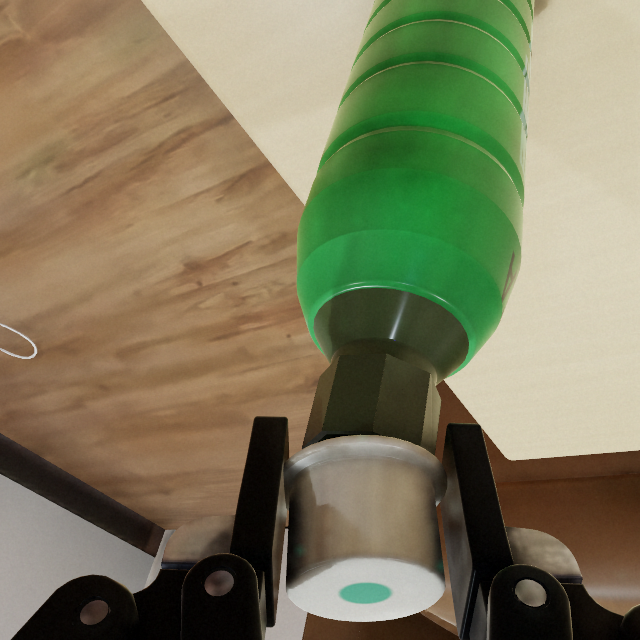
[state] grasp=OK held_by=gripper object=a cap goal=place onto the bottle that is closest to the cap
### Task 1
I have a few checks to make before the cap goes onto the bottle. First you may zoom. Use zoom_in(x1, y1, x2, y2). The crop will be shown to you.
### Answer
zoom_in(180, 320, 500, 640)
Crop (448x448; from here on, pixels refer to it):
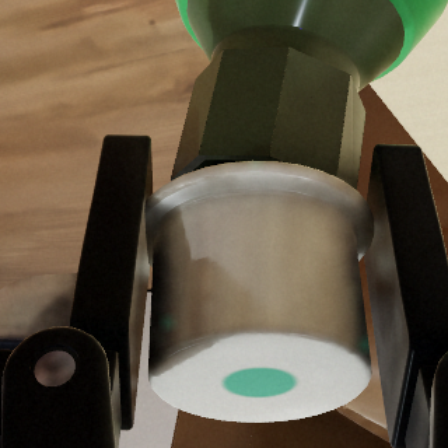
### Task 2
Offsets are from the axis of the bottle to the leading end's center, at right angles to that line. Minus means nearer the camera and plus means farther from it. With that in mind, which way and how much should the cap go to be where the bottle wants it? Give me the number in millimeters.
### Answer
+4.1 mm
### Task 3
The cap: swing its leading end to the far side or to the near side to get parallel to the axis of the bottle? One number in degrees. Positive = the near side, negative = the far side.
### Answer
8
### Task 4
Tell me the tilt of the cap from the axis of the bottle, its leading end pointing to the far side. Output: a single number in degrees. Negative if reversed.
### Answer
8
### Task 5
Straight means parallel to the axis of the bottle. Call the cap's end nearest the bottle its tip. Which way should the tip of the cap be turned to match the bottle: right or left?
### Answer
Right
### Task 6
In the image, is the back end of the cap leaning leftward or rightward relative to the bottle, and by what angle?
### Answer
Rightward, 12°
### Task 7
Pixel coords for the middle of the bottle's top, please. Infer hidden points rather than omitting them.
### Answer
(260,198)
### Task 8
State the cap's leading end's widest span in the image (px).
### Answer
239 px
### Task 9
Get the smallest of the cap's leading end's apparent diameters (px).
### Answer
125 px
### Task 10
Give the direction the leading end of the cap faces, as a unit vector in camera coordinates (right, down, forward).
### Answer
[0.00, -0.72, 0.70]
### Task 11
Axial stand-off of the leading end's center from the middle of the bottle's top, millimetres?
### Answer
6.7 mm
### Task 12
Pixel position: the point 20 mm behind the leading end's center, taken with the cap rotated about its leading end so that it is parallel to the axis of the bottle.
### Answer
(228,360)
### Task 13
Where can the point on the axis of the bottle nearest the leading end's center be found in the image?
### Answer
(253,237)
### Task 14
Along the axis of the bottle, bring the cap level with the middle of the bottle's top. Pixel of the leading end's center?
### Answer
(260,187)
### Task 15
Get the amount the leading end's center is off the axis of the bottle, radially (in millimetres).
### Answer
4.1 mm
